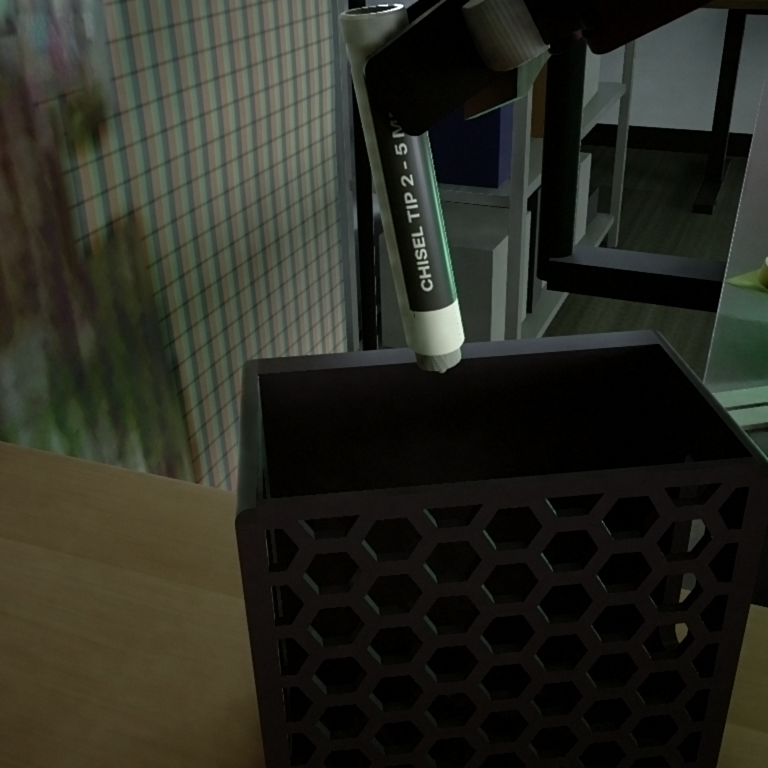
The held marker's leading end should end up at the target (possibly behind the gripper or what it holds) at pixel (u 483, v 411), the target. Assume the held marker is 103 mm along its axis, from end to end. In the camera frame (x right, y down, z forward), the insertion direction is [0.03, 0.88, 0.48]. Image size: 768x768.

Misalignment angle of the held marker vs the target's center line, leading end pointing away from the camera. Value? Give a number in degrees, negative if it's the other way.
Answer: 1
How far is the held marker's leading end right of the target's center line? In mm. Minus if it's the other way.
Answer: -12
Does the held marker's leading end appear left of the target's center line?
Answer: Yes
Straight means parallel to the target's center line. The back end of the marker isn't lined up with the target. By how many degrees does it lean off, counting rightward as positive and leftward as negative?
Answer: -9°
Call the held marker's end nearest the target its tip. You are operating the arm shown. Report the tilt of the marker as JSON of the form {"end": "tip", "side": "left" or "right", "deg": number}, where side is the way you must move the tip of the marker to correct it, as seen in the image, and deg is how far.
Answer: {"end": "tip", "side": "left", "deg": 9}
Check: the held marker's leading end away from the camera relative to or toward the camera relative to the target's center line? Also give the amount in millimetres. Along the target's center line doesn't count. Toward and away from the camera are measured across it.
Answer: Away, 18 mm
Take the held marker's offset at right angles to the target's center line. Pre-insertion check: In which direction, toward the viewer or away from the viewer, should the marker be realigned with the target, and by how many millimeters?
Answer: Toward the viewer, 18 mm
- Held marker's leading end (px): [441, 372]
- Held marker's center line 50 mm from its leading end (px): [412, 211]
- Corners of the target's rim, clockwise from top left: [257, 373], [659, 343], [754, 457], [255, 500]
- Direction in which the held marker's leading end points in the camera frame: [0.19, 0.86, 0.48]
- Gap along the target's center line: 2 mm
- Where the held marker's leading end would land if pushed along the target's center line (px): [441, 379]
